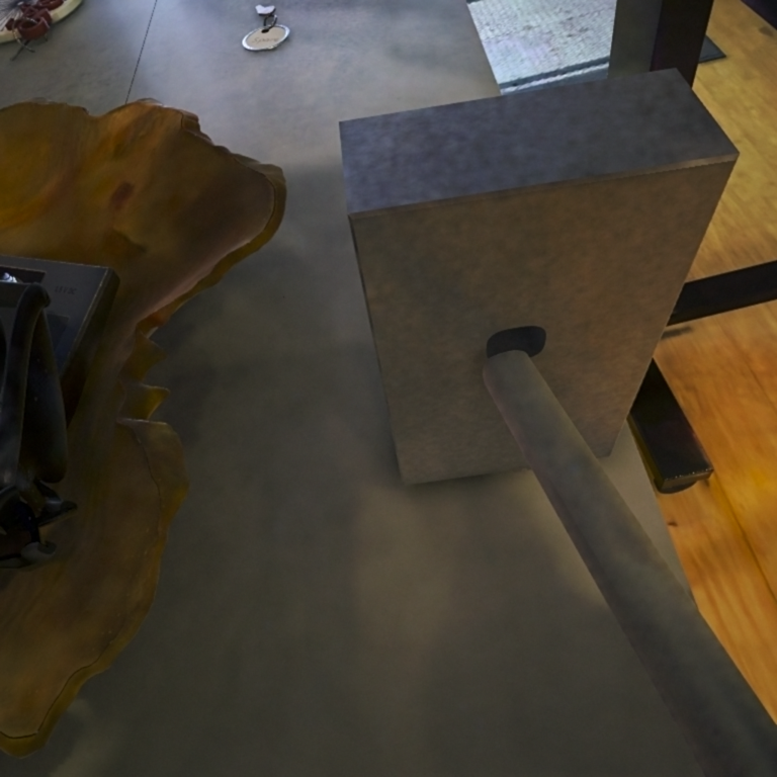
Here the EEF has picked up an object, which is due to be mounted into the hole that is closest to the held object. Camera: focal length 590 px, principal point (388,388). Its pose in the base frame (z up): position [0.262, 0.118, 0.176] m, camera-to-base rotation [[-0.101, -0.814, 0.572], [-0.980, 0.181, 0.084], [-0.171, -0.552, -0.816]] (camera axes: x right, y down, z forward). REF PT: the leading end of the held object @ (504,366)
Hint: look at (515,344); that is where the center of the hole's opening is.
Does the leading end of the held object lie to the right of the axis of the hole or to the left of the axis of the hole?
left
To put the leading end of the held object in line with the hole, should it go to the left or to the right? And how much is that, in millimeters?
3.7 mm right
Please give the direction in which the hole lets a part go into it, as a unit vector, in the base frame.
[1.00, 0.00, 0.00]
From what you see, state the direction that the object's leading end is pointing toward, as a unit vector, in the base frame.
[0.96, 0.15, -0.25]
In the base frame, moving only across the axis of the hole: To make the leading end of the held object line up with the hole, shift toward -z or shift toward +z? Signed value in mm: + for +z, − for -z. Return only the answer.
-0.1
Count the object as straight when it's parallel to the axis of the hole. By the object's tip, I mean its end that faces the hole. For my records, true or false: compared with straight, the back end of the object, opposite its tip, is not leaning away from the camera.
True
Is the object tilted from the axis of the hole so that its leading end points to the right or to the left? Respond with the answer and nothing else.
left
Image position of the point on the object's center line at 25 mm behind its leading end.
(550,443)
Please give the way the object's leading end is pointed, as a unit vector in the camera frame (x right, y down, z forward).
[-0.20, -0.62, 0.76]
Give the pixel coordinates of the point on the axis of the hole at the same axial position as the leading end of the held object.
(521,363)
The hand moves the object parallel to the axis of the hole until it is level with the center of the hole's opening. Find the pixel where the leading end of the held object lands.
(499,347)
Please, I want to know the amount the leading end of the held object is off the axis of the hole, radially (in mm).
3.8
